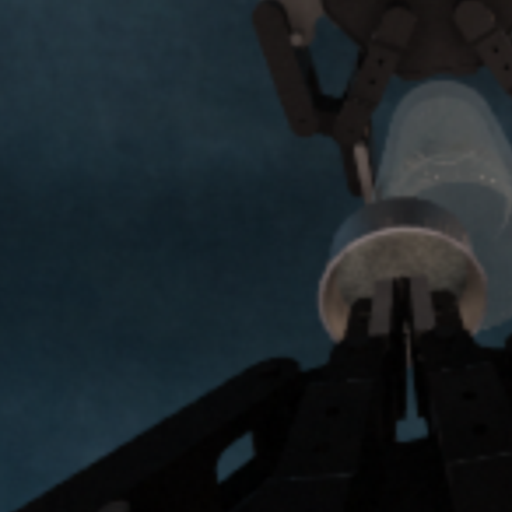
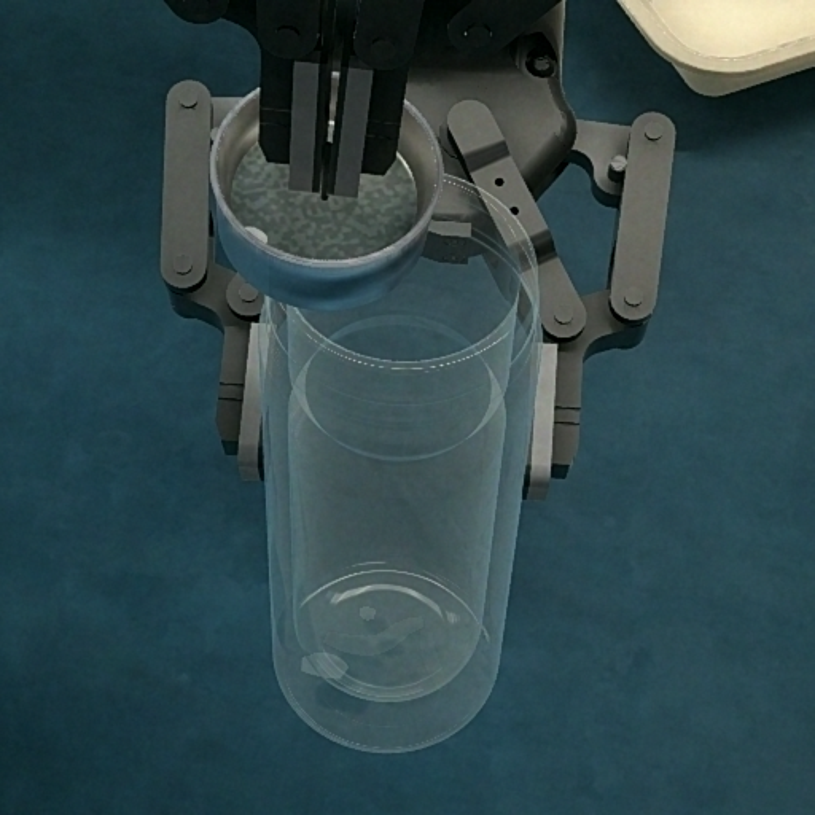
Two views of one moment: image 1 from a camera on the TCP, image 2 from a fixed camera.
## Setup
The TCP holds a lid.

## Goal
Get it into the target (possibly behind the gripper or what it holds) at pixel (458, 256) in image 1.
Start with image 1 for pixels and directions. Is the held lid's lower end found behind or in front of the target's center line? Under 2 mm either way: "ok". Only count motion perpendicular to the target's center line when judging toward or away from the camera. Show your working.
Image 1: leading end at (401, 260), target at (458, 256)
Image 2: leading end at (322, 220), target at (403, 266)
Let g be the gap along the axis, d the offset away from image 1's camera, and s the offset to the right in image 1
s ≈ -19.2 mm
In image 1 it looks -0.9 mm out along the axis: 0.43 g + 0.9 d + 0.1 s = -0.9
In image 2 it looks 9.5 mm out along the axis: 0.65 g - 0.75 d - 0.09 s = 9.5
Solving: g = 8.6 mm, d = -3.0 mm
=> In front
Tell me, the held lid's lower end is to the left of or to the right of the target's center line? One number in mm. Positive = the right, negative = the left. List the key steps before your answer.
Leading end at (401, 260), target at (458, 256)
Gap along the axis ≈ 8.7 mm
Pushed straight in, it lands at (402, 249)
Its miss has a component of 55.6 px to the left
Scale that way ≈ 2.9 px/mm
Offset = 55.6 / 2.9 = 19.2 mm
=> -19.2
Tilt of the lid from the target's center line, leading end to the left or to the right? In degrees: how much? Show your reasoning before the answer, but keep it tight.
Leading end at (401, 260)
30 mm back along its center line: (405, 320)
If it were straight, that would be at (397, 307)
The difference has a component of 7.7 px to the right
At about 3.54 px/mm, that's 7.7 / 3.54 = 2.2 mm
Its back end leans asin(2.2 / 30) = 4° that way, so its leading end points to the left
=> Left, 4°
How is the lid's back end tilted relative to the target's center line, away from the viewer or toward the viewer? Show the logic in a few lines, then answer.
Leading end at (401, 260)
30 mm back along its center line: (405, 320)
If it were straight, that would be at (397, 307)
The difference has a component of 14.1 px away from the viewer
At about 3.18 px/mm, that's 14.1 / 3.18 = 4.4 mm
Its back end leans asin(4.4 / 30) = 8° that way, so its leading end points toward the viewer
=> Away
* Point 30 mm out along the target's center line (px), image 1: (463, 300)
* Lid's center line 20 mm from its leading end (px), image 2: (326, 170)
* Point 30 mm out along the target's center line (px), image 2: (407, 176)
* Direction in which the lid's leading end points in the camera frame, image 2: [-0.08, 0.46, 0.88]
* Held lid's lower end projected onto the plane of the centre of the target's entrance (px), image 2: (322, 245)
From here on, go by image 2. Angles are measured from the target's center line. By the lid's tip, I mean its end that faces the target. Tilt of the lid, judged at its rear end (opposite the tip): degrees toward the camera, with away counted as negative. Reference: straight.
9°
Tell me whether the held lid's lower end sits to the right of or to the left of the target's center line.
Left
